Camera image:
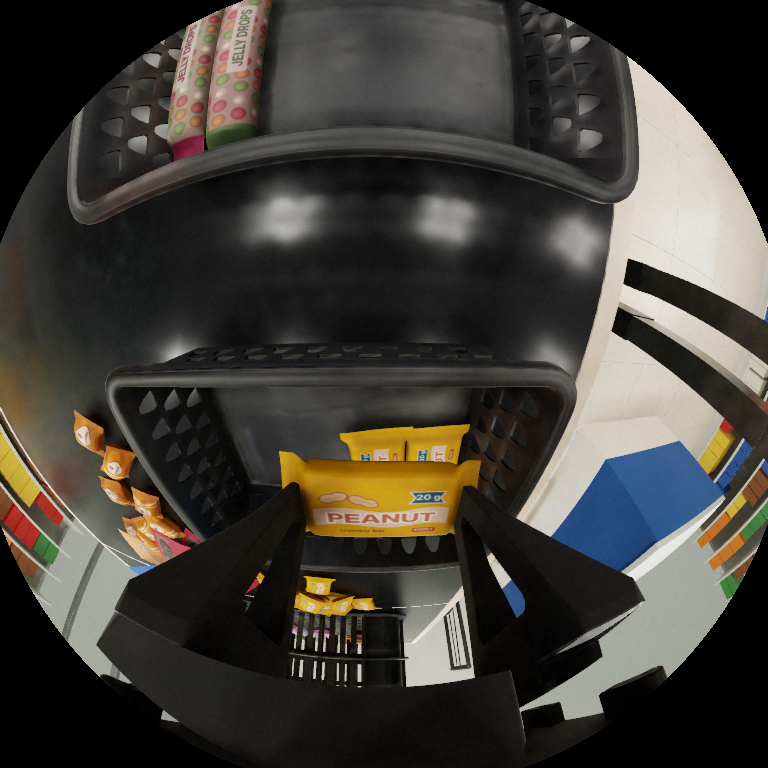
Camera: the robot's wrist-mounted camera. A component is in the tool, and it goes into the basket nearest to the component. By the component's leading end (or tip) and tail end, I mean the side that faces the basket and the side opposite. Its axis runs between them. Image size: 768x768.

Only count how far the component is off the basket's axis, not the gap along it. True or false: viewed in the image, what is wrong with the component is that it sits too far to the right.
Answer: True

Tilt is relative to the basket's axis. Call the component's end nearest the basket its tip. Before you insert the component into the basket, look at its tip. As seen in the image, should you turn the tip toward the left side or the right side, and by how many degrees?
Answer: The left side, 2 degrees

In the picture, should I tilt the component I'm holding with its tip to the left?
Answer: Yes

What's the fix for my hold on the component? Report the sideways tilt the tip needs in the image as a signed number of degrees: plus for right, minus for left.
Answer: -2°

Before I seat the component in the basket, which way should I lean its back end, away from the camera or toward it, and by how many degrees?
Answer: Away from the camera, by 10 degrees.

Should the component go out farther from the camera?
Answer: Yes

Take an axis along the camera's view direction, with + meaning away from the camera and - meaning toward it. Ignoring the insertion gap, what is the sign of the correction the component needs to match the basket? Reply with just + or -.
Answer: +
